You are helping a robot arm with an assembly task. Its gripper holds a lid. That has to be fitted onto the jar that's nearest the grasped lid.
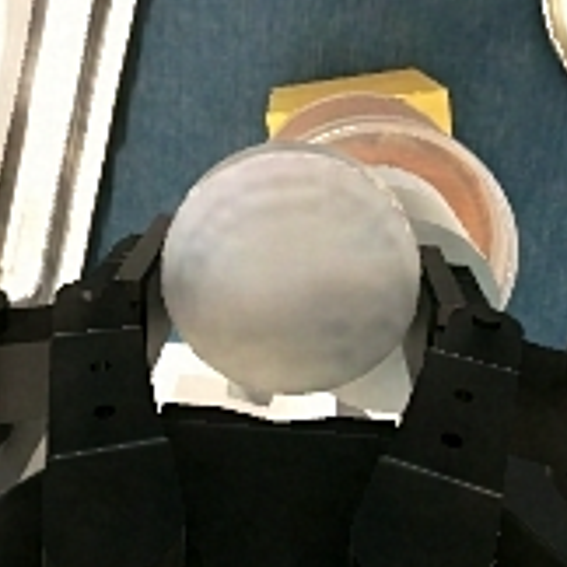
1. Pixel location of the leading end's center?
(291, 259)
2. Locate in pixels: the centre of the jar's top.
(395, 319)
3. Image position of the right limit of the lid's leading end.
(413, 240)
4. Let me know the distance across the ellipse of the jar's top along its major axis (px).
215
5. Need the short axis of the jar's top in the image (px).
195
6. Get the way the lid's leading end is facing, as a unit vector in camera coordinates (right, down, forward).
[0.03, -0.20, 0.98]
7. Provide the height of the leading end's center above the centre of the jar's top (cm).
0.44
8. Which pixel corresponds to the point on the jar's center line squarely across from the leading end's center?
(398, 329)
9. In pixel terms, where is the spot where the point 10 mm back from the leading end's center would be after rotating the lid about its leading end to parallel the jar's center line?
(291, 279)
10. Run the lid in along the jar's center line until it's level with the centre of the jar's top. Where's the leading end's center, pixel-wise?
(291, 250)
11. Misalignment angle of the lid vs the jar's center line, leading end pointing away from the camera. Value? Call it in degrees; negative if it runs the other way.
1
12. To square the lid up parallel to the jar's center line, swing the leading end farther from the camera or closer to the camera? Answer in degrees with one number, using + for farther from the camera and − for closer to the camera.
-1
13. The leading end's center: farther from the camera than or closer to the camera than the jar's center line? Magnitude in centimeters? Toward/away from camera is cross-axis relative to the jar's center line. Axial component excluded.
2.02 cm closer
